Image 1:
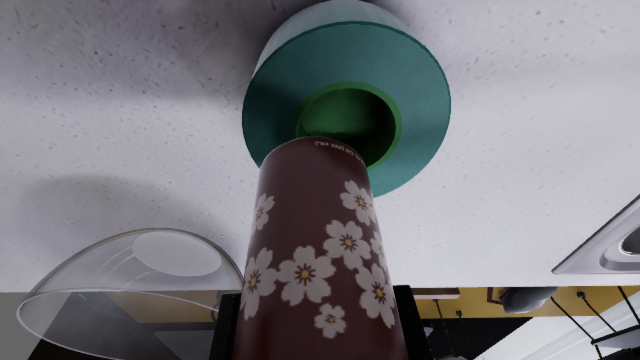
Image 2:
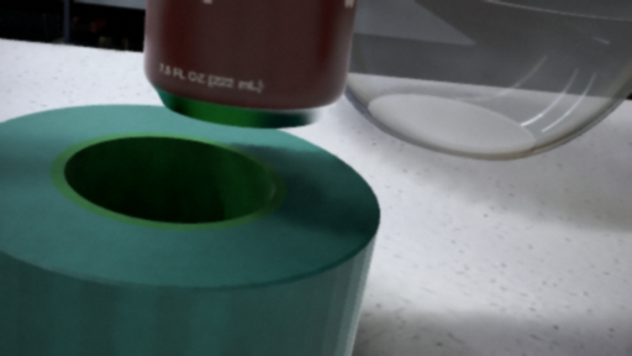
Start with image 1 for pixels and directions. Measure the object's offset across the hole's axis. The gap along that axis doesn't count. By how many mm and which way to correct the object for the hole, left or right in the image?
19.8 mm right
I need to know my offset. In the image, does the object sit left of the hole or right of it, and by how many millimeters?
Left of it, 19.8 mm
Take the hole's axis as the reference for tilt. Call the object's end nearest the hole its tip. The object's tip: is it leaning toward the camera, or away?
toward
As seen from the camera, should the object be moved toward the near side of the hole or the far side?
near
